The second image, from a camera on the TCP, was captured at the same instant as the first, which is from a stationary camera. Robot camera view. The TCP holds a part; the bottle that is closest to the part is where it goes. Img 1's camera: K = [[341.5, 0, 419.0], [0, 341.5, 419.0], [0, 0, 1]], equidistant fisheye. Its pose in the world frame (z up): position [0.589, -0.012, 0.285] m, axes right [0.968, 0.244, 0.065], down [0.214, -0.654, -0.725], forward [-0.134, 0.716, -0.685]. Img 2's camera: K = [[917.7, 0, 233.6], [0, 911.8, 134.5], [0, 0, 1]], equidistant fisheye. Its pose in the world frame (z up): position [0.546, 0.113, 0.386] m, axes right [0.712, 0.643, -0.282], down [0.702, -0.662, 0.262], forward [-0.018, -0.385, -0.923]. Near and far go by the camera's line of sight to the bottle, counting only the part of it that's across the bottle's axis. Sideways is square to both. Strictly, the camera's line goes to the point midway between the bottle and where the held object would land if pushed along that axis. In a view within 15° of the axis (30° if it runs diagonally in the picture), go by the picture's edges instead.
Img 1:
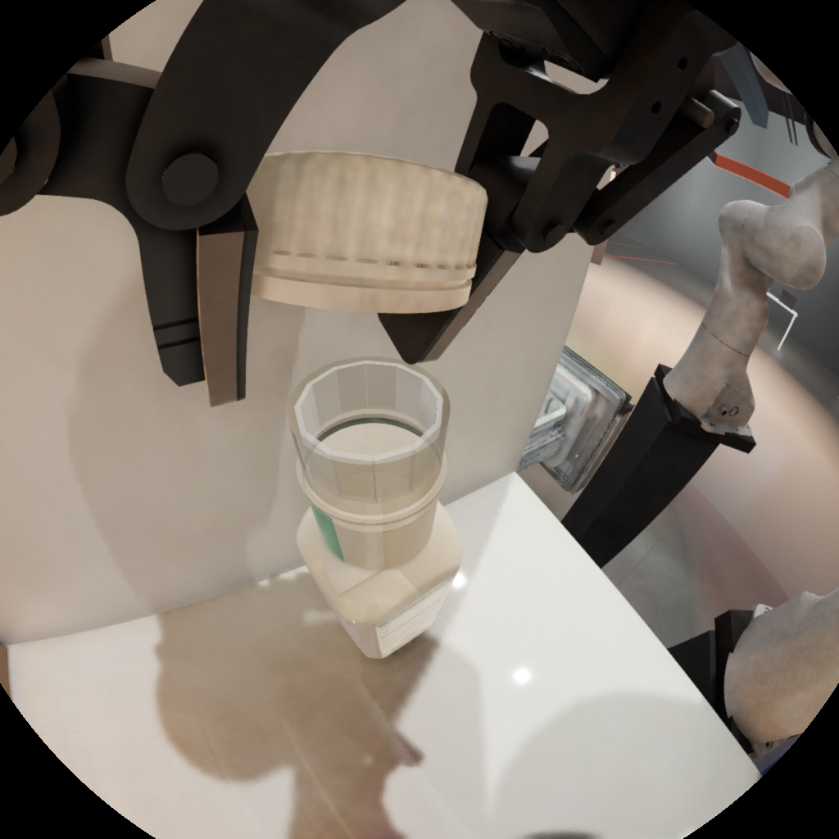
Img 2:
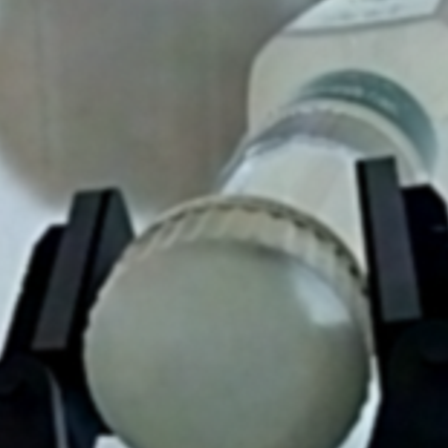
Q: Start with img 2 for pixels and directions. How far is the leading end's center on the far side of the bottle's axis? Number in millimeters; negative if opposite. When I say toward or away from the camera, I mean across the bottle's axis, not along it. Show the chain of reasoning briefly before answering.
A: Img 2: leading end at (240, 320), bottle at (306, 235)
Img 1: leading end at (351, 276), bottle at (368, 402)
Let g be the gap along the axis, d the offset away from img 2's camera, and s the offset to the right in img 2
s ≈ -2.0 mm
In img 2 it looks 16.6 mm out along the axis: 0.42 g + 0.91 d + 0.01 s = 16.6
In img 1 it looks 22.2 mm out along the axis: 0.76 g - 0.65 d - 0.08 s = 22.2
Solving: g = 32.0 mm, d = 3.5 mm
Final answer: 3.5
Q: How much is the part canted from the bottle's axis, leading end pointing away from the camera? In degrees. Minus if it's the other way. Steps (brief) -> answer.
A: Leading end at (240, 320)
10 mm back along its center line: (232, 347)
If it were straight, that would be at (221, 350)
The difference has a component of 8.1 px towards the camera
At about 5.73 px/mm, that's 8.1 / 5.73 = 1.4 mm
Its tail end leans asin(1.4 / 10) = 8° that way, so its leading end points away from the camera
Final answer: 8
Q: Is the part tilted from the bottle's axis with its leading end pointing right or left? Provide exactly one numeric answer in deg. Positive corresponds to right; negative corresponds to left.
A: -6
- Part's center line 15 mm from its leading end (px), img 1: (362, 192)
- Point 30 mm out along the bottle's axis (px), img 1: (365, 280)
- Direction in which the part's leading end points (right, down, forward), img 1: [-0.17, 0.81, 0.57]
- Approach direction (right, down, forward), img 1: [-0.07, 0.73, 0.69]
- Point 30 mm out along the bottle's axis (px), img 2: (265, 305)
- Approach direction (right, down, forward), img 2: [0.28, -0.26, 0.92]
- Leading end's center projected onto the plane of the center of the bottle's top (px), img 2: (288, 244)
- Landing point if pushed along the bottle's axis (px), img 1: (358, 412)
